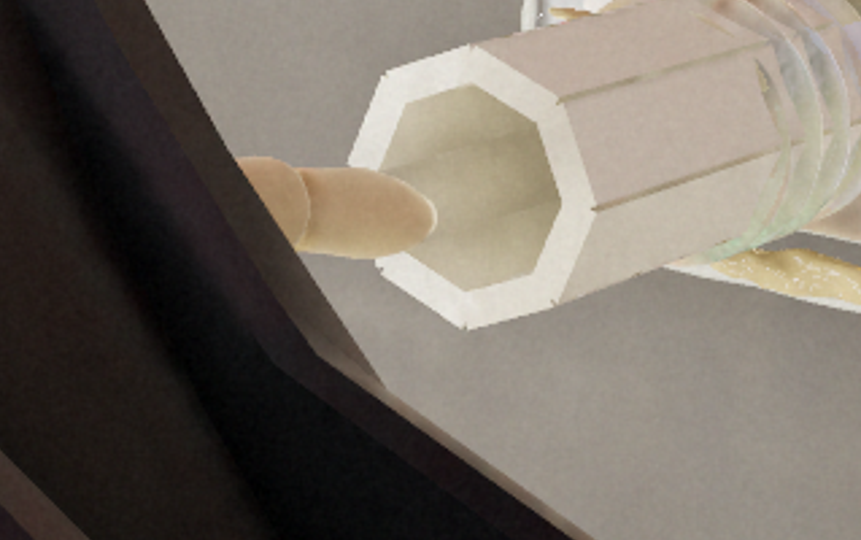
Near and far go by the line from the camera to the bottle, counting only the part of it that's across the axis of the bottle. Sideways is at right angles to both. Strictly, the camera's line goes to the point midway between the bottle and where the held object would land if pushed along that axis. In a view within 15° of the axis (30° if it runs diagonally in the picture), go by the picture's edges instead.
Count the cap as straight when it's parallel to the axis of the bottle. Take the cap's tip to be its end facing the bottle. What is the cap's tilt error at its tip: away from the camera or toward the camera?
The tip is off by 6.1° away from the camera.
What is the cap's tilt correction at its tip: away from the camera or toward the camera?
The tip needs 6.1° toward the camera.
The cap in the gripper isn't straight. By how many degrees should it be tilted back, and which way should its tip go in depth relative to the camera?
6.1°, tip toward the camera
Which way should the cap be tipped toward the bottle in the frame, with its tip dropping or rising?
rising
